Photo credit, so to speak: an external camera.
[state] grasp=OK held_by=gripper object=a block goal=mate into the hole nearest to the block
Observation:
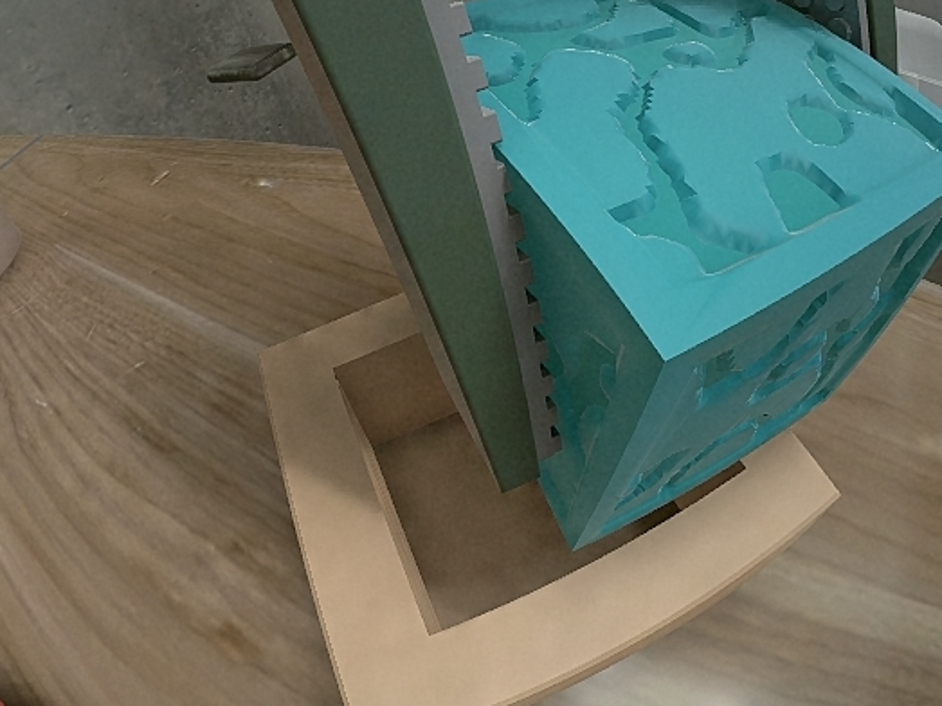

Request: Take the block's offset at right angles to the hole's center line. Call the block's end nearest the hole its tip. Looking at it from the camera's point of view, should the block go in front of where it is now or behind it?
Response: front

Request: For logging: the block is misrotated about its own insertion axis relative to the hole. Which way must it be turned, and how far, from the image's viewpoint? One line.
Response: counterclockwise 2 degrees

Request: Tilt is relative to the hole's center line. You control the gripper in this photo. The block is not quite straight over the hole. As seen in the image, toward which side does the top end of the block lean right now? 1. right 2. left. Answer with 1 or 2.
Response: 1

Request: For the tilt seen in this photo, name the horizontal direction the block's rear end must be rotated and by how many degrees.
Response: Left, 4°

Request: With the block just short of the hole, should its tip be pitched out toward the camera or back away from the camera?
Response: Out toward the camera

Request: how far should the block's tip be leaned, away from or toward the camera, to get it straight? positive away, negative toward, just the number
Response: -7°

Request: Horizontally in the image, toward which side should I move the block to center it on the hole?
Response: The left.

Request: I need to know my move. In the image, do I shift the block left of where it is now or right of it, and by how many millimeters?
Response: Left of it, 17.7 mm

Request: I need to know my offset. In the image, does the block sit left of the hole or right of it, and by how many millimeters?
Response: Right of it, 17.7 mm
